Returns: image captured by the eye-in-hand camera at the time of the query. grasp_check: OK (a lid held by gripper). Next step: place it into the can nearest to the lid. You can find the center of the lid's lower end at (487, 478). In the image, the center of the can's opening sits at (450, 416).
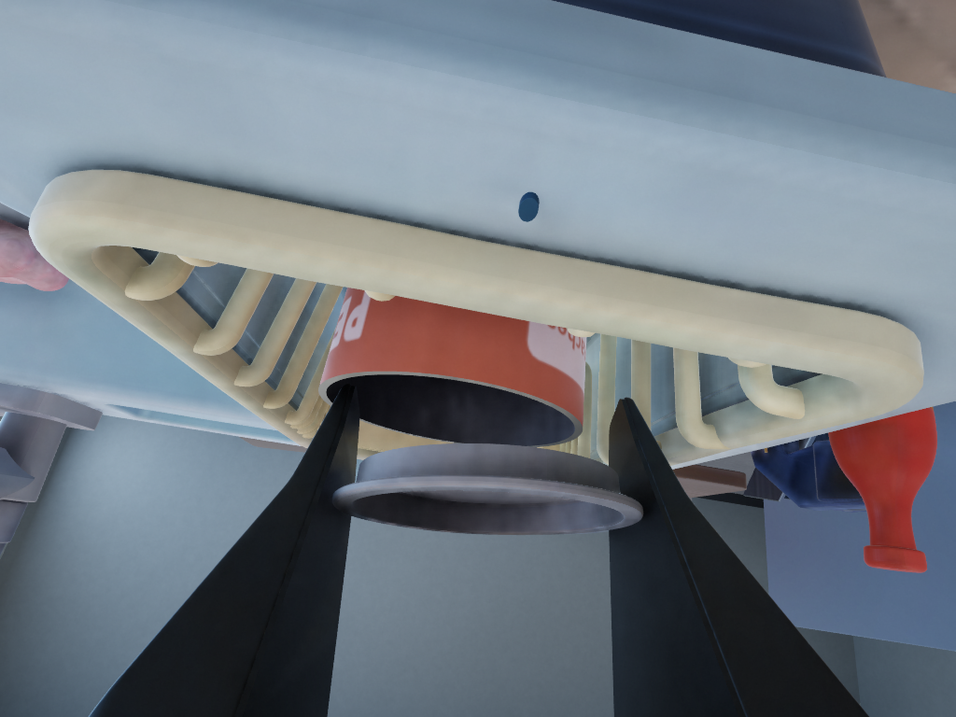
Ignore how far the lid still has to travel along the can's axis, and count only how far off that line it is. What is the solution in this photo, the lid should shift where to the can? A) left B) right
A
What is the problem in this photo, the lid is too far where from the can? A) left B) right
B
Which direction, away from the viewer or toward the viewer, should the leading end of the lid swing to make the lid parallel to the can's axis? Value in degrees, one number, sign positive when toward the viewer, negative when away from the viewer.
6
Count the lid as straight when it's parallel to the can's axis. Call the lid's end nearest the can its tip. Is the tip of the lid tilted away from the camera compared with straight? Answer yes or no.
yes
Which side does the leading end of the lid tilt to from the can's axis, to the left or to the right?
Left
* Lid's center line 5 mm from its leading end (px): (486, 501)
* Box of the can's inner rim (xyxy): [326, 373, 574, 444]
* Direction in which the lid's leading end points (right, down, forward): [0.04, -0.90, 0.44]
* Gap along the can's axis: 13.3 mm
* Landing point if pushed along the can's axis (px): (495, 422)
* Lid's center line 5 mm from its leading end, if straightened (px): (484, 501)
